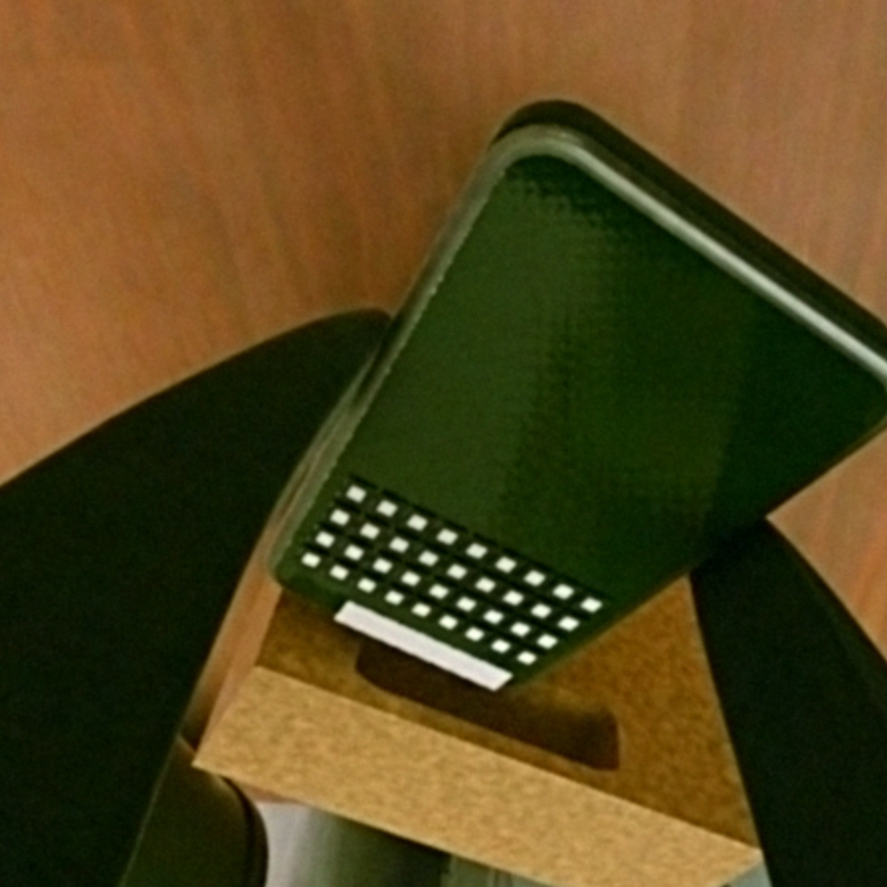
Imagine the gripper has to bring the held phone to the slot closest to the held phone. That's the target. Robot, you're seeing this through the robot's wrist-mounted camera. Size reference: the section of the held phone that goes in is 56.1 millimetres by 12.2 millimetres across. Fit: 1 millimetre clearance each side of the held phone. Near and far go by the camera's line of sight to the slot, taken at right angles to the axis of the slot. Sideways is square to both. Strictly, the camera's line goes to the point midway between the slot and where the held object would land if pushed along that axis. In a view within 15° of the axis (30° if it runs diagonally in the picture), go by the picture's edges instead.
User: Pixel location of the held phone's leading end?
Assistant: (399, 619)

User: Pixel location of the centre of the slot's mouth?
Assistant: (494, 696)

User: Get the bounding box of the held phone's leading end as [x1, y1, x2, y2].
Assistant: [278, 552, 511, 689]

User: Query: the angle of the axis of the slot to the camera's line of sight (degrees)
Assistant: 40°

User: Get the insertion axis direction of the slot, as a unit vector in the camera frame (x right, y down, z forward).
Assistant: [-0.47, 0.72, 0.50]

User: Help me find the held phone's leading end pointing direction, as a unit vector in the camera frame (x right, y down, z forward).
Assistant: [-0.45, 0.66, 0.60]

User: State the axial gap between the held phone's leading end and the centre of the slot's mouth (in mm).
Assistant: 8.8 mm

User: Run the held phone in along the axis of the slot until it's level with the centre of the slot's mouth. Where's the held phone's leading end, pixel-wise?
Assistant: (380, 643)

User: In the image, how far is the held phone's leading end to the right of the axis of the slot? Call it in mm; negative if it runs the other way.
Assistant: -23.2

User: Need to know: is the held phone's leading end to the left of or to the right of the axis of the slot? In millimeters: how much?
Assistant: Left, 23.2 mm

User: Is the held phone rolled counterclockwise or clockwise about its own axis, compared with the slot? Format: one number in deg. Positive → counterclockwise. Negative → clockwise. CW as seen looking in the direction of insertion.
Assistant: -3

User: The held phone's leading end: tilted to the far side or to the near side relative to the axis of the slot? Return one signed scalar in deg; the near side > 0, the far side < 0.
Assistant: -7

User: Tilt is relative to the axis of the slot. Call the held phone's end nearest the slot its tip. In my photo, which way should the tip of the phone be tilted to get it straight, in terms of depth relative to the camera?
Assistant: Toward the camera
